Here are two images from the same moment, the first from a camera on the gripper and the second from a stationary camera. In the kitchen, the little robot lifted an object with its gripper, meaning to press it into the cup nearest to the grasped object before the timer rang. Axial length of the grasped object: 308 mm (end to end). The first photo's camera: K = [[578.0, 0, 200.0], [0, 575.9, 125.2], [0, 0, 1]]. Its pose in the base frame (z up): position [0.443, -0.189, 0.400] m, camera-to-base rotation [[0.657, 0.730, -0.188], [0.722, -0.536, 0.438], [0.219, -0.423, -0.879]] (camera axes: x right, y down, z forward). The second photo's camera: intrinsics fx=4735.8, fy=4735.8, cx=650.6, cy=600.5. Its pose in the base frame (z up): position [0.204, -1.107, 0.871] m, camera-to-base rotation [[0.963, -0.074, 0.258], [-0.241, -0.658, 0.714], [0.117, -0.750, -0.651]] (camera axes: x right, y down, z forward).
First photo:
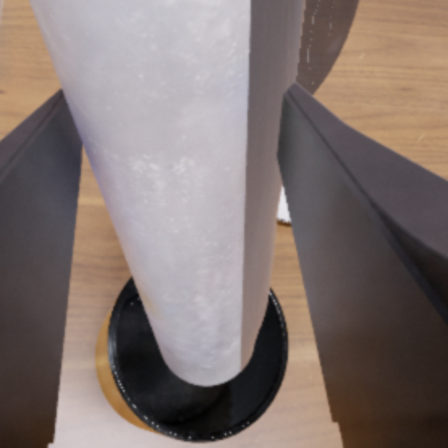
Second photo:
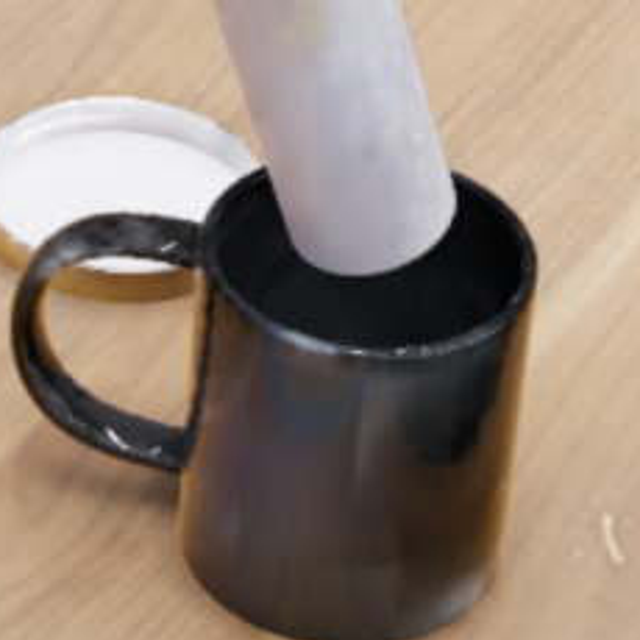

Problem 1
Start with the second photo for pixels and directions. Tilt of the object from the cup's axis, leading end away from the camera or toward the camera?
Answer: away

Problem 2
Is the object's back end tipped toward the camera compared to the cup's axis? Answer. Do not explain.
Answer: yes

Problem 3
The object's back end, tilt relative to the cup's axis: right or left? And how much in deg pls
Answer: 17 degrees left

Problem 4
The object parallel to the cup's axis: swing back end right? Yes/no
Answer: yes
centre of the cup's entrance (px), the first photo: [201, 337]
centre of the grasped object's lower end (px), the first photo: [206, 335]
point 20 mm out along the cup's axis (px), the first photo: [211, 333]
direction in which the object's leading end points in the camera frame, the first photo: [0.04, 0.59, 0.80]
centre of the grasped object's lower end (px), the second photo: [373, 216]
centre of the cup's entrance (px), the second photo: [369, 248]
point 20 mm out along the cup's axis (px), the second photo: [375, 188]
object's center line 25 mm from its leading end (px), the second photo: [352, 148]
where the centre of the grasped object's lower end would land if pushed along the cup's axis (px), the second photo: [370, 248]
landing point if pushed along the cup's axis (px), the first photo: [201, 337]

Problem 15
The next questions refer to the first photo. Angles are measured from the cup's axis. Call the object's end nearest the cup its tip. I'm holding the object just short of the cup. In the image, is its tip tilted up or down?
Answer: Down

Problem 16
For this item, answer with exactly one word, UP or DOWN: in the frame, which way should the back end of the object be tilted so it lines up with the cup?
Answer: DOWN
